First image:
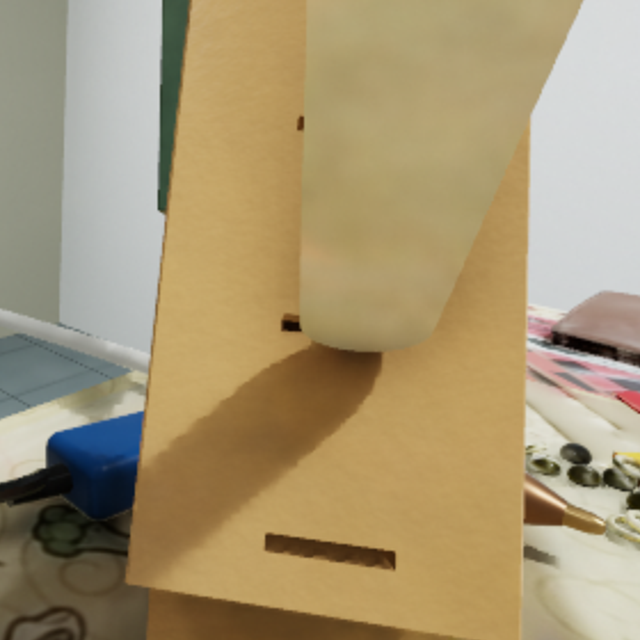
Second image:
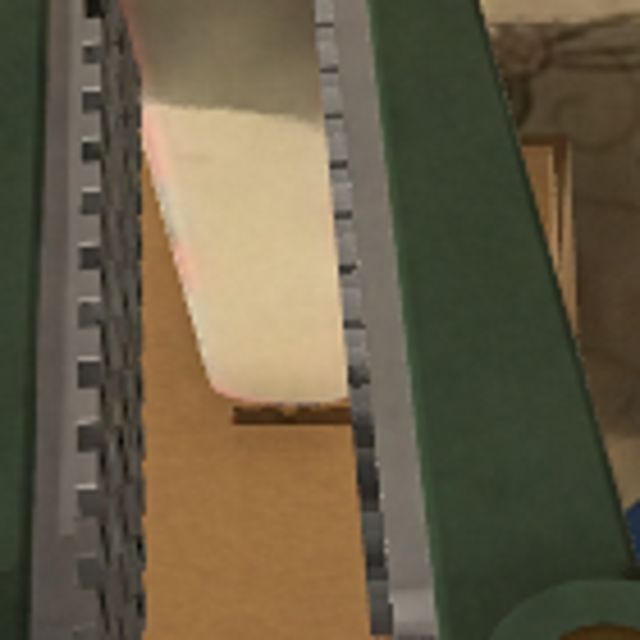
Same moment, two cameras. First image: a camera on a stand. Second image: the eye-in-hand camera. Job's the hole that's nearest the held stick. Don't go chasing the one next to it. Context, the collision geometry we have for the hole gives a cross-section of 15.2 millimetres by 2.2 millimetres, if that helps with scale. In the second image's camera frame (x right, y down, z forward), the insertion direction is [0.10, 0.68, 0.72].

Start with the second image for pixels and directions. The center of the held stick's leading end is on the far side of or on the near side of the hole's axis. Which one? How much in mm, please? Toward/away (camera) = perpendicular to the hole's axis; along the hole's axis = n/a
2.4 mm to the far side
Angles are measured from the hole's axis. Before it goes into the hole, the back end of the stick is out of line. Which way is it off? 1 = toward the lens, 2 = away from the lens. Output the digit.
1
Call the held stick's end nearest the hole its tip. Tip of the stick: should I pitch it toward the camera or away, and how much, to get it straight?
Toward, 19.1°
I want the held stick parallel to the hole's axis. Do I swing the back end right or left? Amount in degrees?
0.4° left
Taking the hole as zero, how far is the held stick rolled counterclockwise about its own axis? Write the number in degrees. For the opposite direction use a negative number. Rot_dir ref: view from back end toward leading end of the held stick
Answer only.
1.3
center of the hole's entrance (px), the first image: [343, 327]
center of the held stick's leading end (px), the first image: [360, 345]
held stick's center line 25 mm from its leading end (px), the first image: [381, 246]
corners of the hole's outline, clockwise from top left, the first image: [282, 313], [407, 325], [406, 342], [281, 330]
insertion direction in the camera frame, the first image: [0.13, 0.18, 0.97]
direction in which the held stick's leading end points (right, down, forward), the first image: [0.18, 0.49, 0.86]
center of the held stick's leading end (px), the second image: [287, 397]
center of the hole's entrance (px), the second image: [306, 416]
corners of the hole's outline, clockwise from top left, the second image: [232, 406], [383, 407], [381, 426], [230, 424]
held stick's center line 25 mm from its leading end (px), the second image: [275, 332]
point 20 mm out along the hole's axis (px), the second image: [284, 302]
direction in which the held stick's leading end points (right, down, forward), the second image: [0.03, 0.42, 0.91]
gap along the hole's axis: 0.2 mm
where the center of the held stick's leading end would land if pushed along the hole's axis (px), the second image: [287, 398]
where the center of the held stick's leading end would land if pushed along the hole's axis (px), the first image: [359, 345]
